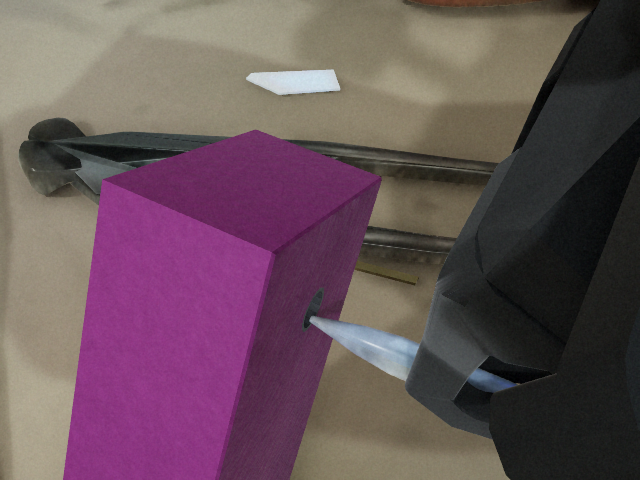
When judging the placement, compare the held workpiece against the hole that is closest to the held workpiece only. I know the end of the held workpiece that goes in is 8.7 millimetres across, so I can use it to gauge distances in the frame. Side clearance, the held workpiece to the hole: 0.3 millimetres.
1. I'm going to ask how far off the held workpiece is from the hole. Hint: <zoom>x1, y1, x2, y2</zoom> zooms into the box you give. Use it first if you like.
<zoom>260, 220, 460, 420</zoom>
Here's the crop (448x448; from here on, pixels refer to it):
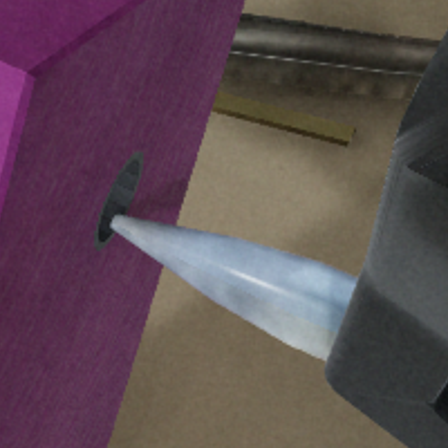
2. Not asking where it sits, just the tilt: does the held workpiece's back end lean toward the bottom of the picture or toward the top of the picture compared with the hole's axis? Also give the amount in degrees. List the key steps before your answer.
Leading end at x=114, y=221
20 mm back along its center line: x=287, y=294
If it were straight, that would be at x=289, y=300
The difference has a component of 4.0 px toward the top of the picture
At about 9.99 px/mm, that's 4.0 / 9.99 = 0.4 mm
Its back end leans asin(0.4 / 20) = 1° that way, so its leading end points toward the bottom of the picture
Answer: up, 1°
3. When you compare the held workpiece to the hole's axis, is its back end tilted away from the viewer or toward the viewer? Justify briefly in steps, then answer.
If it were straight, the held workpiece would be seen about 76° from end-on
It's seen about 70° from end-on
Its back end leans 76 - 70 = 6° toward the viewer, so its leading end points away from the viewer
Answer: toward
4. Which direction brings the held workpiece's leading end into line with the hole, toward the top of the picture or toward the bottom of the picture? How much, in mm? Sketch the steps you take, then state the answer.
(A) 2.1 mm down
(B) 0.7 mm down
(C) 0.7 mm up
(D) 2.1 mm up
Leading end at x=114, y=221, hole at x=119, y=200
Gap along the axis ≈ 0.4 mm
Pushed straight in, it lands at x=111, y=219
Its miss has a component of 20.4 px toward the bottom of the picture
Scale that way ≈ 9.58 px/mm
Offset = 20.4 / 9.58 = 2.1 mm
Answer: D
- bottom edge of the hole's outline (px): x=100, y=242
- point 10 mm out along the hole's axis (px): x=204, y=239
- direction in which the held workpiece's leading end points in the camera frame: [-0.87, -0.33, 0.38]
